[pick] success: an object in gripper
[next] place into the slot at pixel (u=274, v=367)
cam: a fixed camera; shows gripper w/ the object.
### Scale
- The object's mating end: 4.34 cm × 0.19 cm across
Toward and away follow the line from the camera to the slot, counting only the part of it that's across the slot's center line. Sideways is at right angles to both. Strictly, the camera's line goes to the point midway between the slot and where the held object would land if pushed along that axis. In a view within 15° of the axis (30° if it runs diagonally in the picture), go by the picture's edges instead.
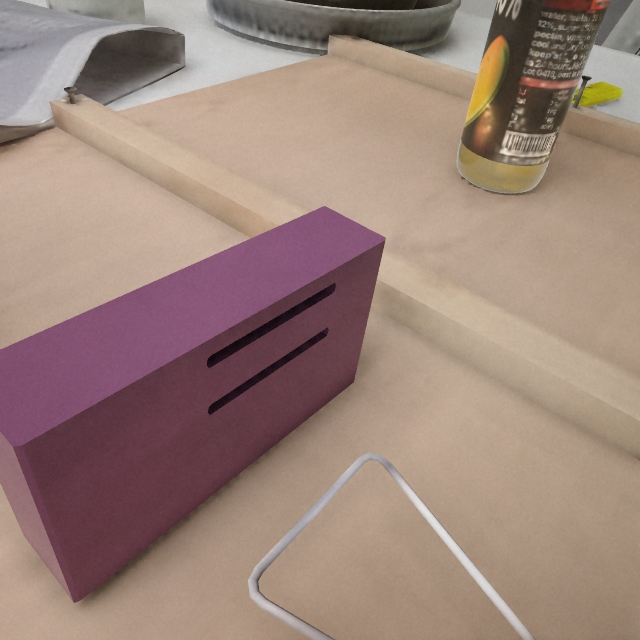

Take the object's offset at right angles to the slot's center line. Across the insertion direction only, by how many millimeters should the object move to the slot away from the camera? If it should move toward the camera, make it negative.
+12.1 mm
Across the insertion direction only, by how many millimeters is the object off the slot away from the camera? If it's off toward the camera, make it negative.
-12.1 mm
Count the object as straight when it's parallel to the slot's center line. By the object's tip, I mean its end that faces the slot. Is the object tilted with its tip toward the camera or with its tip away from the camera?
It's tilted 3° with its tip toward the camera.
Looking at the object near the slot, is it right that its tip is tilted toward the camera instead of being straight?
Yes
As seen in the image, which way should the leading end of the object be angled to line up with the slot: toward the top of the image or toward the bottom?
top
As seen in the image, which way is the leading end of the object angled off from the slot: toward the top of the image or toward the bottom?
bottom
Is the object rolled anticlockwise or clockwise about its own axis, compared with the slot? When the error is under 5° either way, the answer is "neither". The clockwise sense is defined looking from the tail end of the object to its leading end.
neither
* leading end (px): (310, 507)
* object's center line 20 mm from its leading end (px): (388, 570)
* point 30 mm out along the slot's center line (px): (361, 432)
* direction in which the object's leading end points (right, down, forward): [-0.77, -0.48, 0.41]
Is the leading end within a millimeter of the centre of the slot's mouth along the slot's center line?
no
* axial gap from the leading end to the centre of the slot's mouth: 34.5 mm
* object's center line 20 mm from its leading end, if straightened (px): (386, 572)
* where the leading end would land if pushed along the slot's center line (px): (205, 415)
